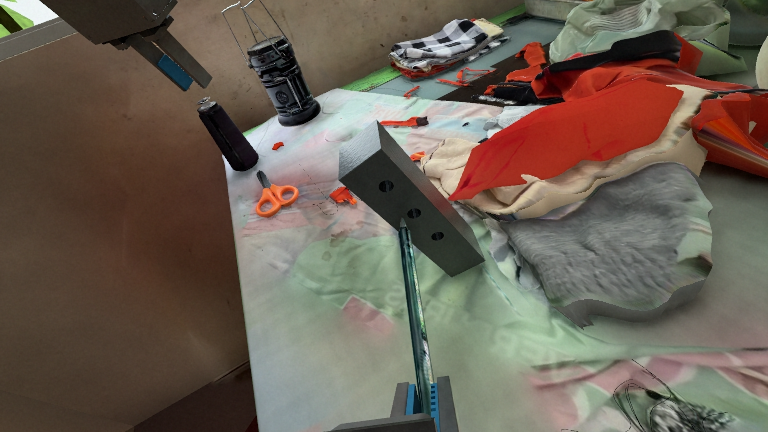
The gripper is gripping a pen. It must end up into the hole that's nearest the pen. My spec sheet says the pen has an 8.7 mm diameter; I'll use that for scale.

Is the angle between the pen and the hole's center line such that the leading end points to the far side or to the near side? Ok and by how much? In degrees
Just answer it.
6 degrees to the near side
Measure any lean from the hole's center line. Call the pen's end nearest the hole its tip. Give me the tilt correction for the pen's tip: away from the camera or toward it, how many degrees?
Away from the camera, 6°
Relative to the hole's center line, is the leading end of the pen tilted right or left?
right
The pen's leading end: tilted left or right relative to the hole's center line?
right
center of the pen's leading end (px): [401, 216]
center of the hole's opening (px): [414, 213]
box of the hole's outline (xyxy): [407, 208, 420, 218]
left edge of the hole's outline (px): [407, 215]
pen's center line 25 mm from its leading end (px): [405, 244]
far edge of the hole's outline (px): [415, 218]
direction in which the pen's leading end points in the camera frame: [-0.07, -0.76, 0.64]
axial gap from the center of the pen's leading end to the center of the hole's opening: 0.1 mm
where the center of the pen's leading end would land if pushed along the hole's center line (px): [401, 216]
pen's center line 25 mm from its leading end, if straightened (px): [406, 242]
